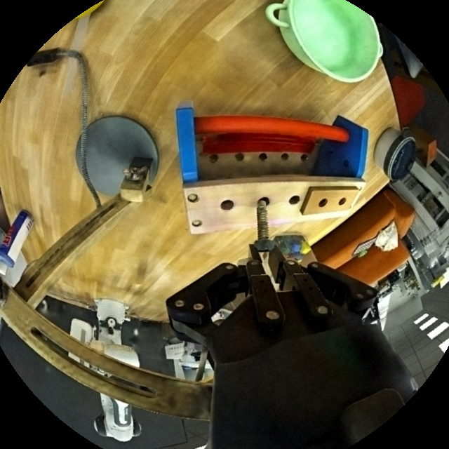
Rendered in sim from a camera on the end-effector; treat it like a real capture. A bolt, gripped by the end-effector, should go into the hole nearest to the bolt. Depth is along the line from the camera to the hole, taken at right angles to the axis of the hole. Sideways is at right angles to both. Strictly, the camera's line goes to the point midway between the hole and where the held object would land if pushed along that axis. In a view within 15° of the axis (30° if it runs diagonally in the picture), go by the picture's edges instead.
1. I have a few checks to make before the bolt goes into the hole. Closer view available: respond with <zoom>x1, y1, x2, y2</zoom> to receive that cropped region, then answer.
<zoom>210, 160, 310, 260</zoom>
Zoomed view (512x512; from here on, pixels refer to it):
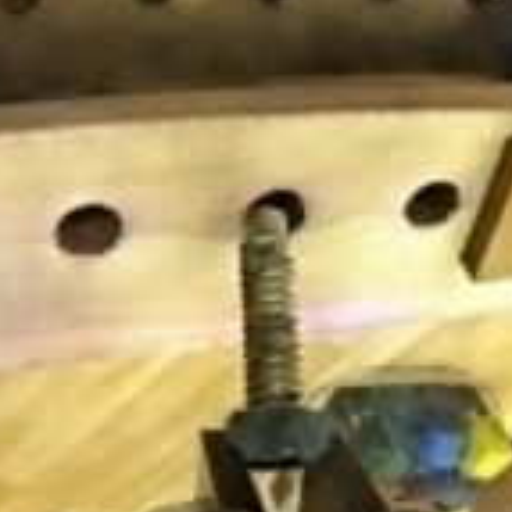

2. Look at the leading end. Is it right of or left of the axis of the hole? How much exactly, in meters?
left, 0.0017 m

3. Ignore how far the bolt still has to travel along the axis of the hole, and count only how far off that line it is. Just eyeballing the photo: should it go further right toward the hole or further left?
It should go further right.

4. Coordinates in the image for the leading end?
[264, 214]

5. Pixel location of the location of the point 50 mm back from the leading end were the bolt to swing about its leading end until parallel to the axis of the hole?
[352, 410]

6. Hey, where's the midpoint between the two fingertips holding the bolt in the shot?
[267, 479]

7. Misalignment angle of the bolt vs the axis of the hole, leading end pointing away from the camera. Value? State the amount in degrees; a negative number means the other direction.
-17

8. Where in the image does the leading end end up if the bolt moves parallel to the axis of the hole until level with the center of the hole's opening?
[253, 190]

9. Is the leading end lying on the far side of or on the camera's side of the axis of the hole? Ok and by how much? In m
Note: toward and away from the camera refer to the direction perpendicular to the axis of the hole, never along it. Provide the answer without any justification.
camera's side, 0.0099 m

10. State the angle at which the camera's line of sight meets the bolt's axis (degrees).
65°

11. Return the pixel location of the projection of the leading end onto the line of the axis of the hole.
[286, 240]

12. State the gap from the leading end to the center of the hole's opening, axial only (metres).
0.0078 m

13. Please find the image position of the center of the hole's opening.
[274, 215]
